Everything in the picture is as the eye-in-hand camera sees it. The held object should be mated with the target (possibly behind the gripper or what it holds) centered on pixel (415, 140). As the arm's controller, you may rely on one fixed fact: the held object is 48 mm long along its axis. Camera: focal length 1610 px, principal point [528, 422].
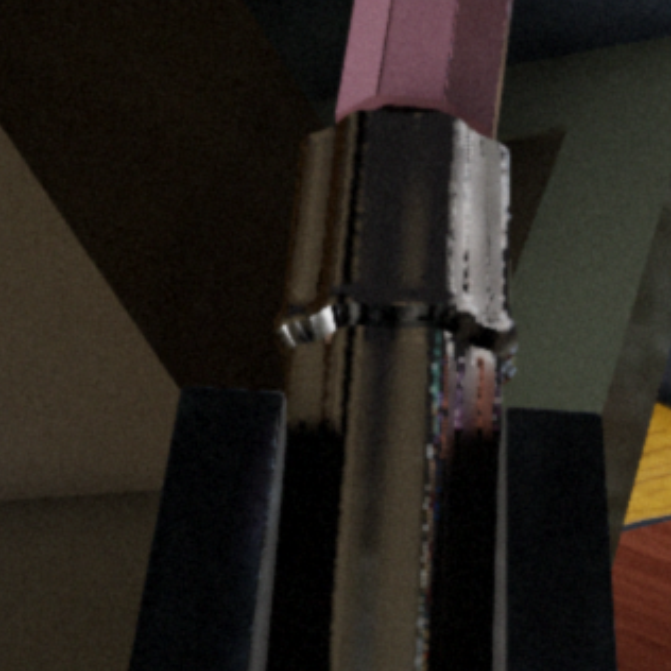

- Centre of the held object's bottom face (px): [405, 167]
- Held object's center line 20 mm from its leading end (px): [394, 405]
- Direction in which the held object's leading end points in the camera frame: [0.01, -0.93, 0.37]
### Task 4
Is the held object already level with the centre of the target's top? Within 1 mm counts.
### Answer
No
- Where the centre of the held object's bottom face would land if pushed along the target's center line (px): [412, 114]
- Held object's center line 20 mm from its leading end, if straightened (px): [370, 404]
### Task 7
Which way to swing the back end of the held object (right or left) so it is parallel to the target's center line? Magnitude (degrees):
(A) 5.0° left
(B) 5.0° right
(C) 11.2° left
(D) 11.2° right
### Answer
A
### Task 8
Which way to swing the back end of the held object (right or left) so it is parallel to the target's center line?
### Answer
Left
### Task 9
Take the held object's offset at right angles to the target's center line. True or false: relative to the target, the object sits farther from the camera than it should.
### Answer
False
